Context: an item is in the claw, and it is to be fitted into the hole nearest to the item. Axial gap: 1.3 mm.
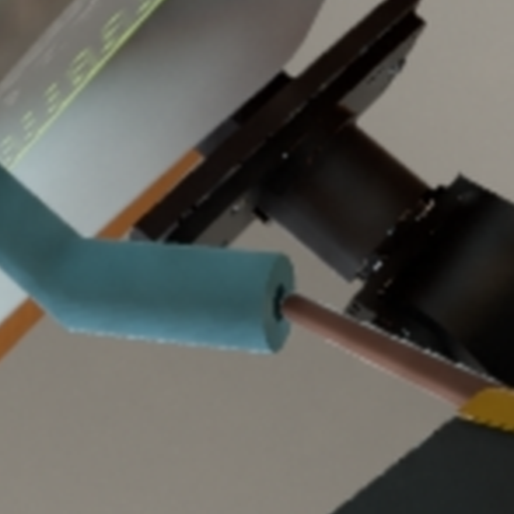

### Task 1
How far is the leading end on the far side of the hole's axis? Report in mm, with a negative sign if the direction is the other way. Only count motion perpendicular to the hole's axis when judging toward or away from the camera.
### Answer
-1.9
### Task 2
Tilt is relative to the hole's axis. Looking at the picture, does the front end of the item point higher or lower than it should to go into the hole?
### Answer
higher
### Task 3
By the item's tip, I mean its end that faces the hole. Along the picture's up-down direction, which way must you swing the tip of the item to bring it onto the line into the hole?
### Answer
Downward
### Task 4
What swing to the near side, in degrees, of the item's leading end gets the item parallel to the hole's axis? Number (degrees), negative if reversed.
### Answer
+17
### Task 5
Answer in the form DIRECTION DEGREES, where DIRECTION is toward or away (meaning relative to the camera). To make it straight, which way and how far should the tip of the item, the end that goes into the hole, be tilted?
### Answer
toward 17
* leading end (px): x=283, y=301
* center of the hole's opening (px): x=279, y=303
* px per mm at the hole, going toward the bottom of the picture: 6.1
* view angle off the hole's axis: 72°
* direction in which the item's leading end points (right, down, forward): [-0.77, -0.39, 0.51]
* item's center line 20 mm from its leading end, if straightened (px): x=404, y=313
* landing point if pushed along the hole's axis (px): x=276, y=301
